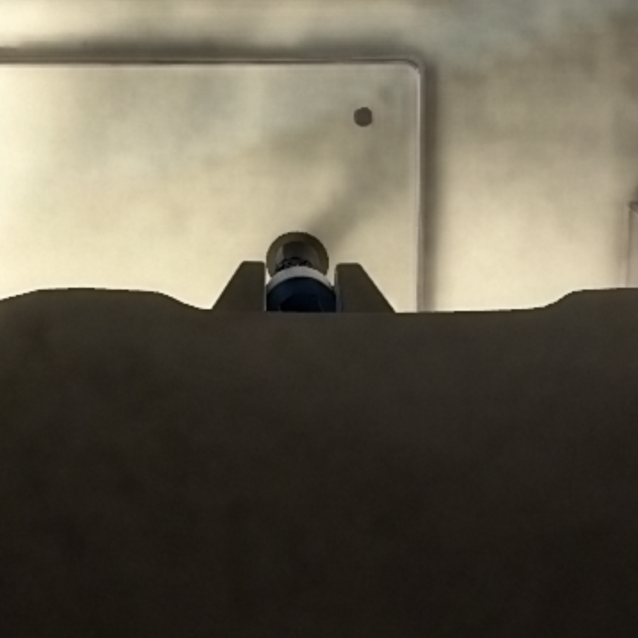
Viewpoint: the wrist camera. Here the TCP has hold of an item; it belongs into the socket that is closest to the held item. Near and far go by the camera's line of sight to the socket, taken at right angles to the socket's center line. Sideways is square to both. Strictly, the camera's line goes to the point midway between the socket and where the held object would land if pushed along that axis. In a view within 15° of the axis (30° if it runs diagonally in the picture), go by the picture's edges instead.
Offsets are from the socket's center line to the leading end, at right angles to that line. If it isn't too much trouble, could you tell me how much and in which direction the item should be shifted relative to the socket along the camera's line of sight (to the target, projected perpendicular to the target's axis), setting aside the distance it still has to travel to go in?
1.3 mm toward the camera
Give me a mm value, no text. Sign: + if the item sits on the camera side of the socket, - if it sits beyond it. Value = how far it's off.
-1.3
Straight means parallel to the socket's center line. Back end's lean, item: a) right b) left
a
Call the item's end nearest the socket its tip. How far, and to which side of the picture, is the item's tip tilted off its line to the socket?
8° to the left
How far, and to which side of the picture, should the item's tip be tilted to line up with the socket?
8° to the right
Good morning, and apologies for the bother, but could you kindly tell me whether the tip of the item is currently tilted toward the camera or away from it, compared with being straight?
Away
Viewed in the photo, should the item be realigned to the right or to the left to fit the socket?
Left
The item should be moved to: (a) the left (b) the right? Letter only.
a
